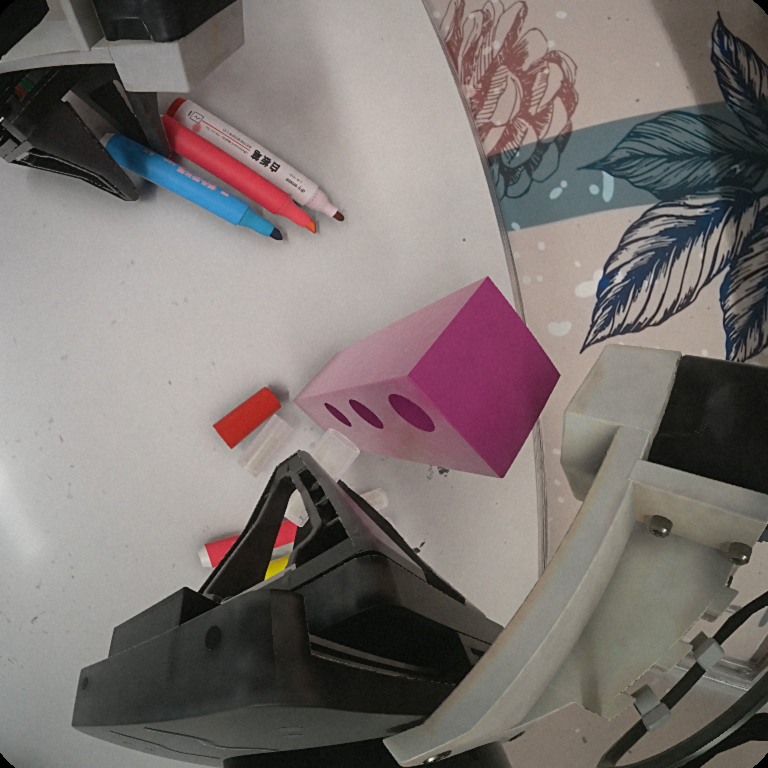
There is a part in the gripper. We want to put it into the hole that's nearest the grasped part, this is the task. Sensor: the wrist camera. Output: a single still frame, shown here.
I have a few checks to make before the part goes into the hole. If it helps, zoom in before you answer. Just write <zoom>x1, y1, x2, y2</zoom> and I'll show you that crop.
<zoom>230, 330, 430, 530</zoom>
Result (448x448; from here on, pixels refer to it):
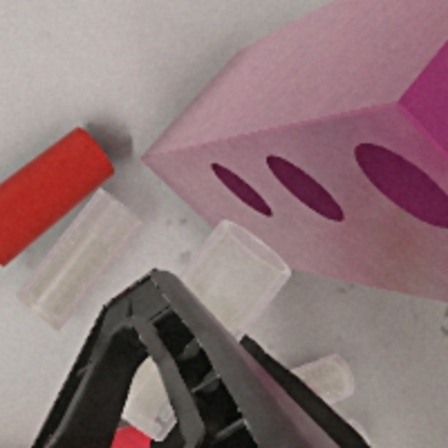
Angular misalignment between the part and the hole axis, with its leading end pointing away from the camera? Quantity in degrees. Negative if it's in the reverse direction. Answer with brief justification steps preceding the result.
If it were straight, the part would be seen about 80° from end-on
It's seen about 79° from end-on
Its tail end leans 80 - 79 = 1° toward the camera, so its leading end points away from the camera
Answer: 1
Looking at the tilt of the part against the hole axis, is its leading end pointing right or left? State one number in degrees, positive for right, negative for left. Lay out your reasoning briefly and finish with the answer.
Leading end at (256, 247)
30 mm back along its center line: (148, 385)
If it were straight, that would be at (144, 382)
The difference has a component of 5.2 px right
At about 6.05 px/mm, that's 5.2 / 6.05 = 0.9 mm
Its tail end leans asin(0.9 / 30) = 2° that way, so its leading end points left
Answer: -2
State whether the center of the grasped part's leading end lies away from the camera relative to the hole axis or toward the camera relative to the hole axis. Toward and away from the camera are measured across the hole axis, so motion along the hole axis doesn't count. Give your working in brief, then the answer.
Leading end at (256, 247), hole at (304, 189)
Gap along the axis ≈ 11.5 mm
Pushed straight in, it lands at (298, 197)
Its miss has a component of 10.7 px away from the camera
Scale that way ≈ 1.47 px/mm
Offset = 10.7 / 1.47 = 7.3 mm
Answer: Away
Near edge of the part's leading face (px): (261, 240)
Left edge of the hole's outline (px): (266, 157)
